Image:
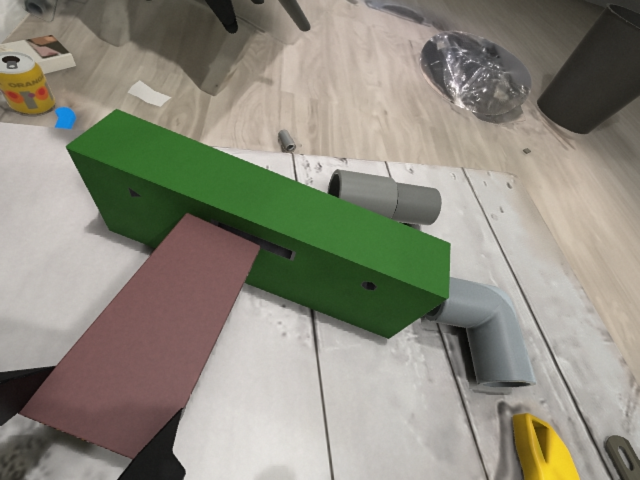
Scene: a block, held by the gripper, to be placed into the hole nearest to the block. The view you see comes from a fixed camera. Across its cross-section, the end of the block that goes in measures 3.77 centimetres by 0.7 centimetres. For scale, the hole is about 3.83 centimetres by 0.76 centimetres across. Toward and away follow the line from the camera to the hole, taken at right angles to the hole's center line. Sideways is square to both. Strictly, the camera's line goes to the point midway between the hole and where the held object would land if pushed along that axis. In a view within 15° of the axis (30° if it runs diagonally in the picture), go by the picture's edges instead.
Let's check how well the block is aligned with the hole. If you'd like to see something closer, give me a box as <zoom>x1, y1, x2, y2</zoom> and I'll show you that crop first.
<zoom>0, 110, 370, 480</zoom>
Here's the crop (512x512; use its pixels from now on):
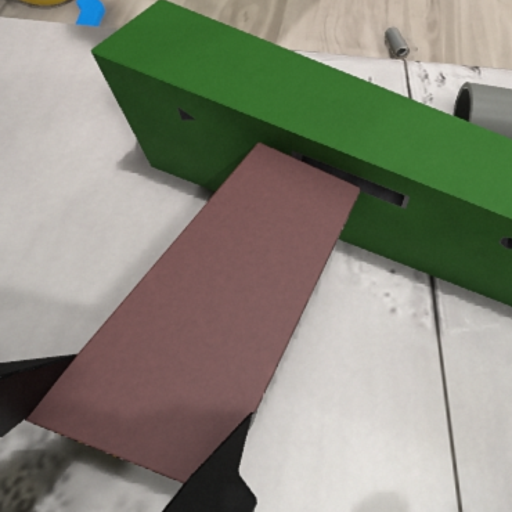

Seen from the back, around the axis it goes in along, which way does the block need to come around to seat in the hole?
Counterclockwise

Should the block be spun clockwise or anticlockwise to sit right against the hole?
anticlockwise

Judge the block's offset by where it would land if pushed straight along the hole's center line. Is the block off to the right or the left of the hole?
It's off to the left.

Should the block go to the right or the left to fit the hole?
It should go to the right.

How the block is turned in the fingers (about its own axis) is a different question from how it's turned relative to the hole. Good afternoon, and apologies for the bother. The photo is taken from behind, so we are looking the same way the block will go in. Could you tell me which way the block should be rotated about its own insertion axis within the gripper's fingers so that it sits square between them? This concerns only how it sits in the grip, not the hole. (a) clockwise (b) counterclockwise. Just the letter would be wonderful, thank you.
b

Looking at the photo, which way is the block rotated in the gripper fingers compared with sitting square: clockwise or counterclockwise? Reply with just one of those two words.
clockwise

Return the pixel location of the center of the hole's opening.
x=350, y=180

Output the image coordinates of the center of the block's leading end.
x=309, y=170

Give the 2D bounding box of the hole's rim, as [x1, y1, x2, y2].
[296, 152, 405, 206]

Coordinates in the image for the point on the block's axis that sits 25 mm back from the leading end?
x=270, y=231

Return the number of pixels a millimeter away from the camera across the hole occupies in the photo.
1.6

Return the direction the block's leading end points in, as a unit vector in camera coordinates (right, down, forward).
[0.27, -0.74, 0.62]

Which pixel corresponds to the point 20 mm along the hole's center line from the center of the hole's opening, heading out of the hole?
x=323, y=229

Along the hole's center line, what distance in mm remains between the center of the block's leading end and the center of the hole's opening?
2 mm

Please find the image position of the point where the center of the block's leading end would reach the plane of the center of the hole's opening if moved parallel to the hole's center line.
x=312, y=166

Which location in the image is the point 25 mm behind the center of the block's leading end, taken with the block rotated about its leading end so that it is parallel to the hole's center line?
x=270, y=232
